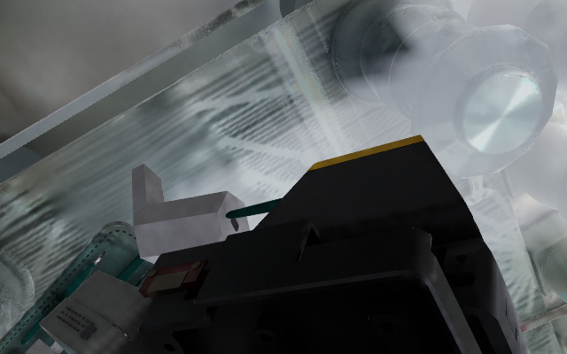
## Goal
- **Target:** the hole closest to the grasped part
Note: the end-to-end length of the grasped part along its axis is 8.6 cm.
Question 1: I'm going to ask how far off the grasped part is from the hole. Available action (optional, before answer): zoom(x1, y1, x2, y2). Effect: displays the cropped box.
zoom(210, 160, 310, 260)
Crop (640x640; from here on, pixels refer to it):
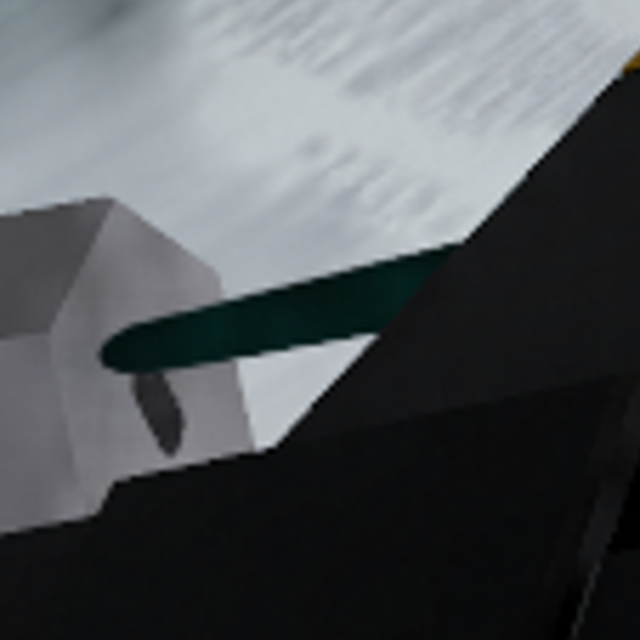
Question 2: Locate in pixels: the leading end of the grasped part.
[107, 356]
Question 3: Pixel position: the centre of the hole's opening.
[158, 404]
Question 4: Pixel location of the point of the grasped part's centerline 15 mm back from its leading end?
[295, 315]
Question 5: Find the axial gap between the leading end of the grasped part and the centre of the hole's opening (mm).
1.0 mm
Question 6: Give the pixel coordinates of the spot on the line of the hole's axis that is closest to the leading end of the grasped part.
[171, 402]
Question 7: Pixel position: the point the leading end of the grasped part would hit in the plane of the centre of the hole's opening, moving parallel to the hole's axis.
[94, 358]
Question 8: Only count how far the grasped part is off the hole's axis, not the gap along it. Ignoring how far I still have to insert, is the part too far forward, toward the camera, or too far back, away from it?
It's too far forward.
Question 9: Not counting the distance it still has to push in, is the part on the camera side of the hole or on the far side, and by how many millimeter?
On the camera side, 7.4 mm.
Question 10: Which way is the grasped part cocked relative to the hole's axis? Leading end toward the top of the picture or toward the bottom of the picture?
down
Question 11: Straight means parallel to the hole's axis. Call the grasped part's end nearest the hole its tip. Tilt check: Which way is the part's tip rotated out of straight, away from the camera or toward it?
The tip is rotated 9° away from the camera.
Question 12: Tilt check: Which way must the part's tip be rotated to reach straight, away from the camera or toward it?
The tip must be rotated 9° toward the camera.
